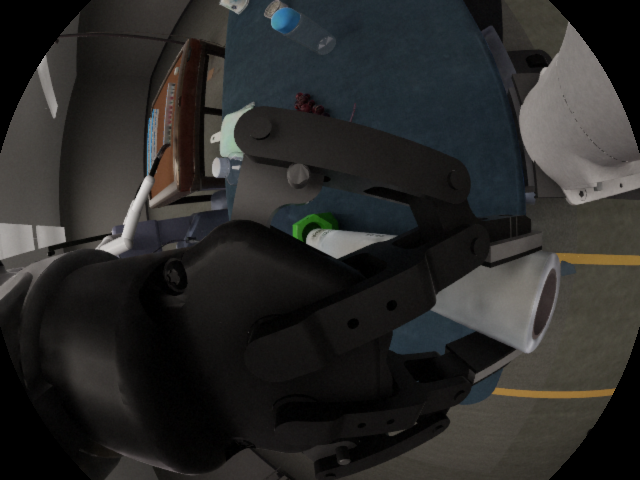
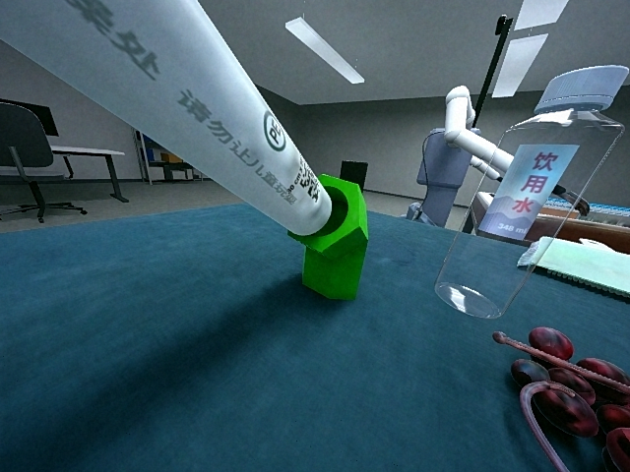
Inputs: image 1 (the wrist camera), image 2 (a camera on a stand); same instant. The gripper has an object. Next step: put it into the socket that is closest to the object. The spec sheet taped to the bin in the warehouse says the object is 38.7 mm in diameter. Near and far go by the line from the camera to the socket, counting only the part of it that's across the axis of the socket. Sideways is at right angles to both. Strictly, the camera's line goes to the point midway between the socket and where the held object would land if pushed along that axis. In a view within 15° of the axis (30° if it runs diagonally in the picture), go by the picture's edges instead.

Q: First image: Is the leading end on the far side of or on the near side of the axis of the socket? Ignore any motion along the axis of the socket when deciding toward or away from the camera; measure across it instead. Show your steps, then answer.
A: The first image: leading end at (318, 241), socket at (315, 235)
The second image: leading end at (307, 211), socket at (321, 210)
Let g be the gap along the axis, d the offset away from the first image's camera, and s the offset downward in the first image
s ≈ 8.4 mm
In the first image it looks 6.2 mm out along the axis: 0.28 g + 0.96 d - 0.04 s = 6.2
In the second image it looks 6.4 mm out along the axis: 0.55 g - 0.15 d + 0.82 s = 6.4
Solving: g = 0.9 mm, d = 6.5 mm
Answer: far side
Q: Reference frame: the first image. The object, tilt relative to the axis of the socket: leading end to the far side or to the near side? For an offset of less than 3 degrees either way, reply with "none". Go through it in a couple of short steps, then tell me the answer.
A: If it were straight, the object would be seen about 17° from end-on
It's seen about 17° from end-on
Its tail end leans 17 - 17 = 0°
Answer: none
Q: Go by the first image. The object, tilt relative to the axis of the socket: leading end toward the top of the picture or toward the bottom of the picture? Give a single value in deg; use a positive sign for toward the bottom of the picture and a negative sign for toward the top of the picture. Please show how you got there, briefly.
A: Leading end at (318, 241)
50 mm back along its center line: (329, 244)
If it were straight, that would be at (329, 244)
The difference has a component of 0.5 px toward the bottom of the picture
At about 0.77 px/mm, that's 0.5 / 0.77 = 0.6 mm
Its tail end leans asin(0.6 / 50) = 1° that way, so its leading end points toward the top of the picture
Answer: -1
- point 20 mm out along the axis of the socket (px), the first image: (318, 235)
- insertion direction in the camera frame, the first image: [-0.30, -0.06, 0.95]
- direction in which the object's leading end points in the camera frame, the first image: [-0.28, -0.07, 0.96]
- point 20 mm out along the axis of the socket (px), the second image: (309, 197)
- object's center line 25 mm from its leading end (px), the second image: (290, 194)
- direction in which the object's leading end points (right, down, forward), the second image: [0.39, 0.31, 0.86]
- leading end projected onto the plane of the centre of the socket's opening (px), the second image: (307, 211)
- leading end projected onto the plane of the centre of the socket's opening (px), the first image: (318, 241)
